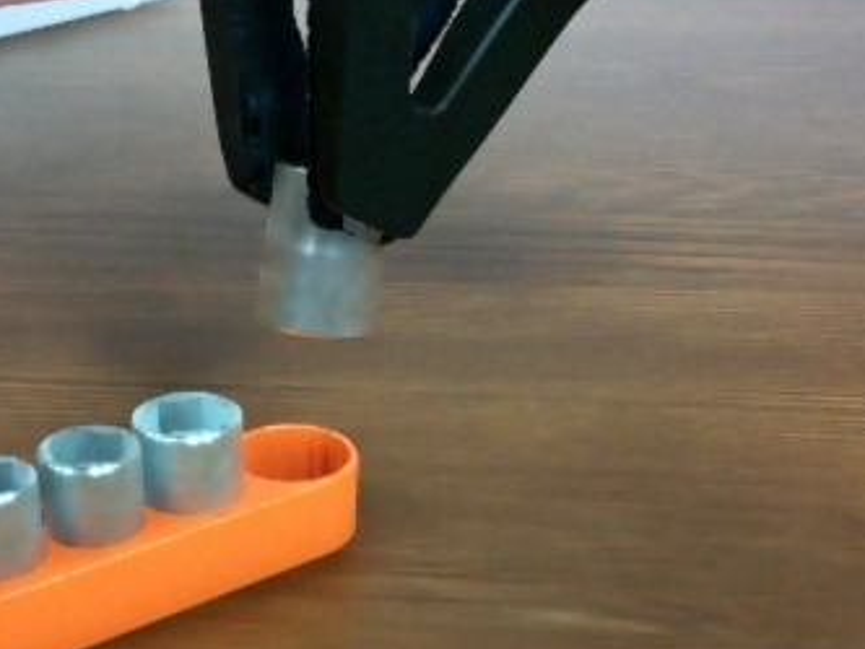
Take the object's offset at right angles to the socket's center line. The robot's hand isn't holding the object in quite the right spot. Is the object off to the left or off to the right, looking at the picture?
It's off to the right.

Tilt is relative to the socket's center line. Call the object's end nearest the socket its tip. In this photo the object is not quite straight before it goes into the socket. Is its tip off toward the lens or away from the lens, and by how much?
Toward the lens, 11°

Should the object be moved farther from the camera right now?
No

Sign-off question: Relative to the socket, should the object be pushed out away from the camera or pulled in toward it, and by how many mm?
In toward the camera, 2 mm

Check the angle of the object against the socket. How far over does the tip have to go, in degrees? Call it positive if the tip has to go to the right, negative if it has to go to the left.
+8°
